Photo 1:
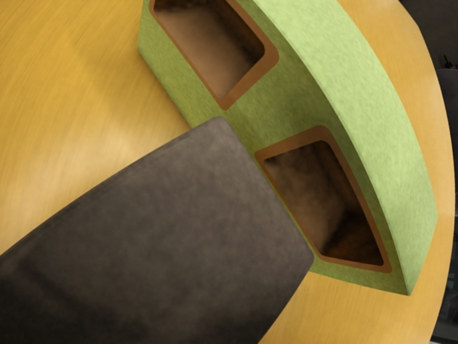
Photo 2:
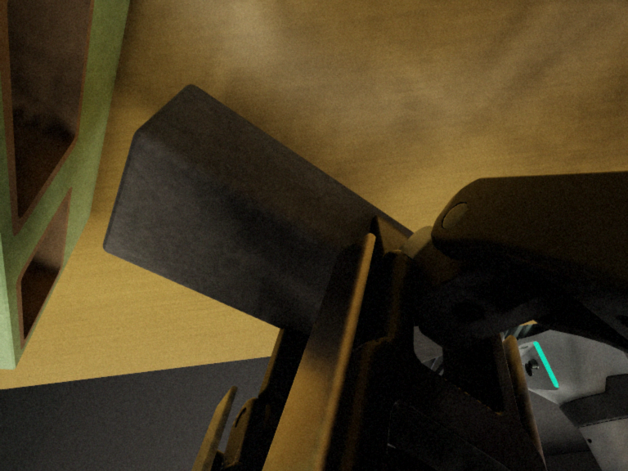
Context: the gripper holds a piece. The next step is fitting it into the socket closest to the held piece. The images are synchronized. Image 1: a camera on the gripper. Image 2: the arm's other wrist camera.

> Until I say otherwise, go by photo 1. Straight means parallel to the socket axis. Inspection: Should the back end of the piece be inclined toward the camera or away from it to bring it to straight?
The back end should be inclined 12° away from the camera.

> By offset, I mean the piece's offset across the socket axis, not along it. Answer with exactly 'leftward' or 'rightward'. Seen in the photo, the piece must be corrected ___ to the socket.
rightward

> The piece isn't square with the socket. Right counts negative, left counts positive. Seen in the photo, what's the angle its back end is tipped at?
-5°

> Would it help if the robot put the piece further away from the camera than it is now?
Yes

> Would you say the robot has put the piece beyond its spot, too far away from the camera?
No

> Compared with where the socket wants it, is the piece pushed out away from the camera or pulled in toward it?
Pulled in
